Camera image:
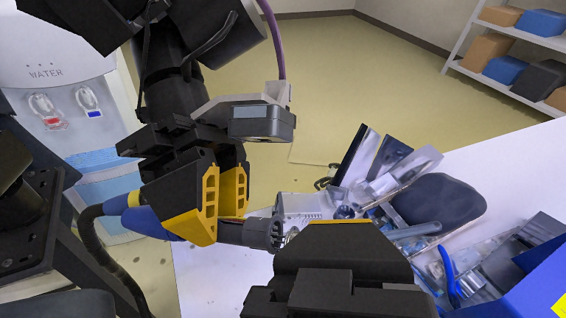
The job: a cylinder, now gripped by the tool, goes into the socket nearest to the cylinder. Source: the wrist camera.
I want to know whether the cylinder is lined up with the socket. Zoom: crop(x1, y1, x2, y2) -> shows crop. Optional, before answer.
crop(230, 180, 330, 280)
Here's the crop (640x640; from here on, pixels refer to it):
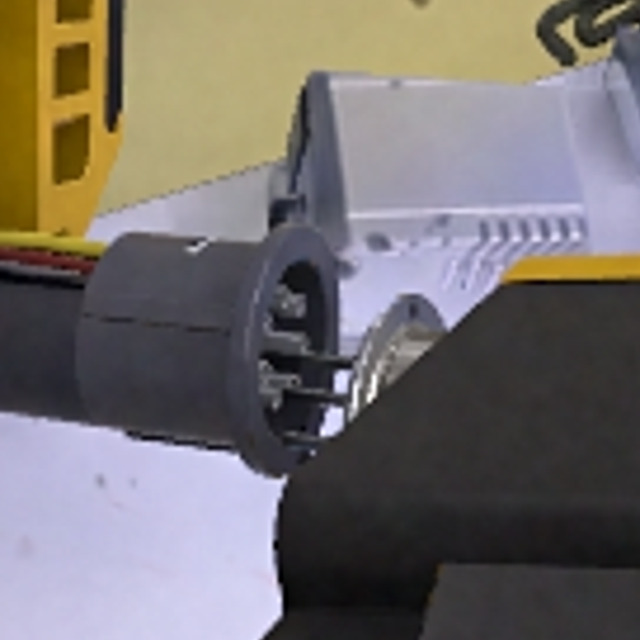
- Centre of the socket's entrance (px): [296, 348]
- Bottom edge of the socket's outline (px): [285, 440]
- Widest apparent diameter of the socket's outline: 182 px
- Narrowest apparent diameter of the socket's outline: 65 px
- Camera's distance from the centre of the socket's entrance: 20.6 cm
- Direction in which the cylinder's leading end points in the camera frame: [-0.88, 0.05, 0.47]
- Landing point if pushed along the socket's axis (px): [295, 405]
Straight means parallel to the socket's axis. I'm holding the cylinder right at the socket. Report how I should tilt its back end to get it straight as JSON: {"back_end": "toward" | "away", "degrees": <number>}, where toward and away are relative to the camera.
{"back_end": "away", "degrees": 7}
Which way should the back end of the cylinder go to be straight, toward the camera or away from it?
Away from the camera, by 7°.
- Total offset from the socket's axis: 7 mm
